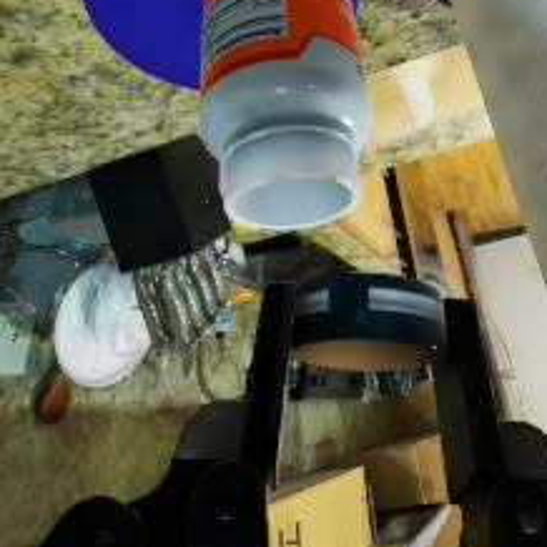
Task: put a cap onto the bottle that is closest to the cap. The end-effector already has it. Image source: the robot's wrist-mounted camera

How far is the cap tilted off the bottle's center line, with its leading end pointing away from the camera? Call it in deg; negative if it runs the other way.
+5
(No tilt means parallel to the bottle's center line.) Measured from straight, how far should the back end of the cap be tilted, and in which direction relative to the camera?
5°, away from the camera
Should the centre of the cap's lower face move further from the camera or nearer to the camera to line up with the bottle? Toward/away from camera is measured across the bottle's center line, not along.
Nearer
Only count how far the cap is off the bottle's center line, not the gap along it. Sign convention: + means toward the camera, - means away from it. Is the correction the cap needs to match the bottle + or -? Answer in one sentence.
The correction is +.
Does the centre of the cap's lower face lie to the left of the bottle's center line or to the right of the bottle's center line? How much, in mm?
Right, 15.8 mm
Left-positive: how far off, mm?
-15.8 mm
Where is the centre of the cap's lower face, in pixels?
[366, 297]
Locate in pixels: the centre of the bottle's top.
[295, 204]
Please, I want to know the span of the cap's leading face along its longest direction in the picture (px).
150 px
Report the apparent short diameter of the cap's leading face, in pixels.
47 px
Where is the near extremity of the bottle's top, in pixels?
[287, 173]
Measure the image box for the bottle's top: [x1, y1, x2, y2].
[224, 172, 362, 229]
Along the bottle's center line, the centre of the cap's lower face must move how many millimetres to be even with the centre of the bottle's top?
24.4 mm
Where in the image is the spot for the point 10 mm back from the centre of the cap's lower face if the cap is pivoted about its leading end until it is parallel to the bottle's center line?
[373, 339]
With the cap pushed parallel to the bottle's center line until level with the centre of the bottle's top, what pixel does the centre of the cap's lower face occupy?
[353, 209]
